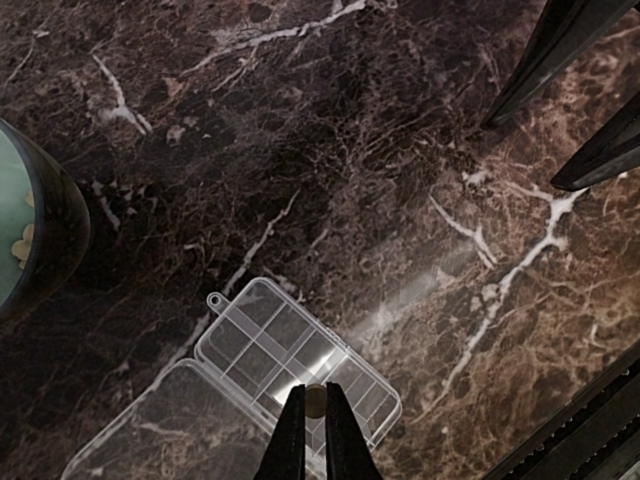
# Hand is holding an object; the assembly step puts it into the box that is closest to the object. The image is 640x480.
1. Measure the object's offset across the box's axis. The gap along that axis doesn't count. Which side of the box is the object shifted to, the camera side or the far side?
The camera side, 9.8 mm.
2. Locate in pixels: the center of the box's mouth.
[315, 360]
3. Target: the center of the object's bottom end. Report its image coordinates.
[315, 396]
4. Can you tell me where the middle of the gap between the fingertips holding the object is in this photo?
[315, 397]
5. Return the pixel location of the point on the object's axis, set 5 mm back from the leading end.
[315, 404]
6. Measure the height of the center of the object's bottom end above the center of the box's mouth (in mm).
48.4 mm
